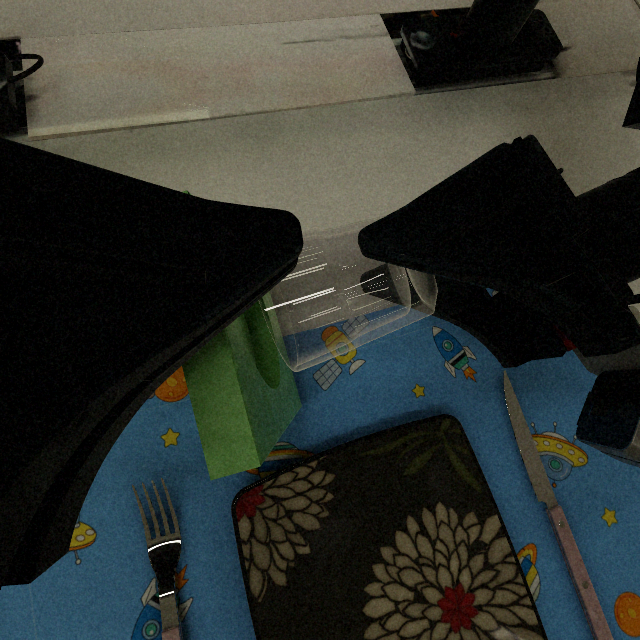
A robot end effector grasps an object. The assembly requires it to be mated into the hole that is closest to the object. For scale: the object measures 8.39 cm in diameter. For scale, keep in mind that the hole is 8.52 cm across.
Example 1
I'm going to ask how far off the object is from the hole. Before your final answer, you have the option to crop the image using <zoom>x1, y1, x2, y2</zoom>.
<zoom>200, 160, 480, 440</zoom>
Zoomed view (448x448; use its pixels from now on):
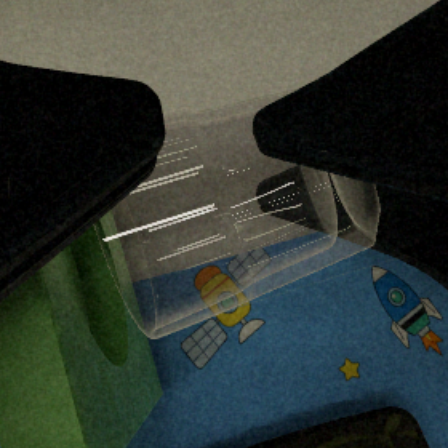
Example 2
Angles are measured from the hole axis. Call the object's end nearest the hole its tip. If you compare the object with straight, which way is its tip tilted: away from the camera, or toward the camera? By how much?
Away from the camera, 1.8 degrees
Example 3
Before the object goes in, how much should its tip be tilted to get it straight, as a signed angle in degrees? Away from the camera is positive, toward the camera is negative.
-1.8°
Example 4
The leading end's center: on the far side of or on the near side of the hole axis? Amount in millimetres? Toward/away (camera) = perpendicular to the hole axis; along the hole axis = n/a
Can't tell exactly from this view: probably between 2.0 mm to the near side and 10.0 mm to the far side. I'd look again from closer, or from another side.
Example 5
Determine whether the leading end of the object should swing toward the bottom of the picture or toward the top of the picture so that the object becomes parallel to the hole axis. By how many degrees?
Up, 1.3 degrees
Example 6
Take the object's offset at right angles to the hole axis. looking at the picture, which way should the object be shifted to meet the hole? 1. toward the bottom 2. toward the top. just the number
1
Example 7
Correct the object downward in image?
Yes
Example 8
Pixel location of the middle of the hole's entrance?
[92, 260]
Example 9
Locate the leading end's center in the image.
[121, 236]
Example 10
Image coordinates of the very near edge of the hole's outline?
[65, 269]
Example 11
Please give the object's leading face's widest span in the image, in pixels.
218 px
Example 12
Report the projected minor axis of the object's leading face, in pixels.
40 px
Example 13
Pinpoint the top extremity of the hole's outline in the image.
[60, 154]
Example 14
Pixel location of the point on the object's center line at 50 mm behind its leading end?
[243, 197]
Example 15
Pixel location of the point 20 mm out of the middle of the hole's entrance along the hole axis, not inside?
[141, 245]
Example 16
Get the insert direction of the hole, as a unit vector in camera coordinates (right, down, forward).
[-0.96, 0.29, 0.04]
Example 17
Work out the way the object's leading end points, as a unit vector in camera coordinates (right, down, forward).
[-0.95, 0.30, 0.07]
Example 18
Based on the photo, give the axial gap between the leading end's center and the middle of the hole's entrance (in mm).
13.3 mm
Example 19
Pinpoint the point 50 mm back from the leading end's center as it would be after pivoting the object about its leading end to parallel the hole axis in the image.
[244, 200]
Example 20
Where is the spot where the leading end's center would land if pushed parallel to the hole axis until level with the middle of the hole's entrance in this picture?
[89, 246]
